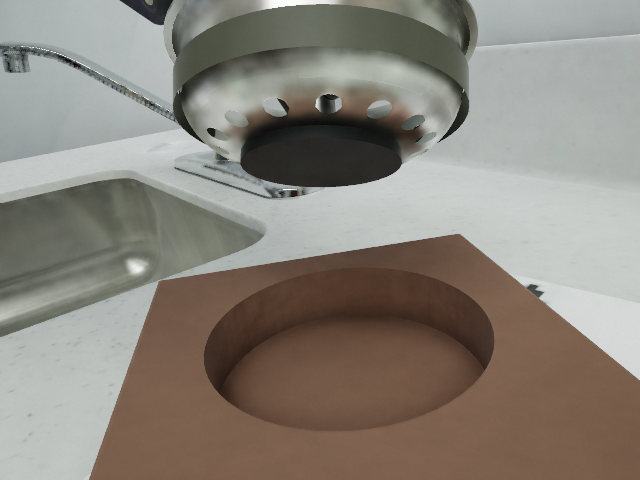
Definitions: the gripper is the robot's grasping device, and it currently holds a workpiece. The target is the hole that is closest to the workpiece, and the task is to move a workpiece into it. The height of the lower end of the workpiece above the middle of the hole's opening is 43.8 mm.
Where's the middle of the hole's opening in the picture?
[345, 328]
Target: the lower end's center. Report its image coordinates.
[321, 166]
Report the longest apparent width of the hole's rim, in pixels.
291 px
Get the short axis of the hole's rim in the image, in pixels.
161 px
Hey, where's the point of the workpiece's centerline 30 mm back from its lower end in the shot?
[320, 60]
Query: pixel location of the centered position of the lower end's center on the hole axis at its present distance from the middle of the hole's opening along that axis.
[330, 174]
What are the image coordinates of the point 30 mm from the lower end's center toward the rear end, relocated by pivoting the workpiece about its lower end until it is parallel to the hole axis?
[308, 44]
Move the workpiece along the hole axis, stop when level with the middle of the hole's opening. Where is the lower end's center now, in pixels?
[336, 311]
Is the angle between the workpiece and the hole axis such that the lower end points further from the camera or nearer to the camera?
nearer
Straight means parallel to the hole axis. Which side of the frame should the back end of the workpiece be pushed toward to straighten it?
Left
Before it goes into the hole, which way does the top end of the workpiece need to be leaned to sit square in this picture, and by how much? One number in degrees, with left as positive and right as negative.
5°
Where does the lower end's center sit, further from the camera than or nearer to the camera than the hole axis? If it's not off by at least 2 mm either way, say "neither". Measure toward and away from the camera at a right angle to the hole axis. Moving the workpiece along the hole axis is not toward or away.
further
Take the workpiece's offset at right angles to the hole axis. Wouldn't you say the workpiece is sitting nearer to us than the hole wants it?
No
